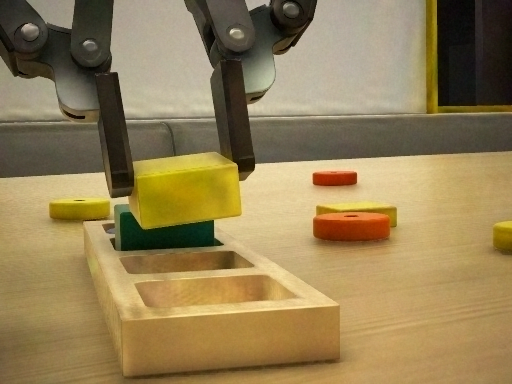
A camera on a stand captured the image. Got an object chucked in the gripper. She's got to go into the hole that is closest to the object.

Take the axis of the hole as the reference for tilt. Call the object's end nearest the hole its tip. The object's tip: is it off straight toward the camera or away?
Away, by 5.5°.

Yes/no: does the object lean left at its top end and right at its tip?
yes

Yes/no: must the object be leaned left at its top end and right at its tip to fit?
no
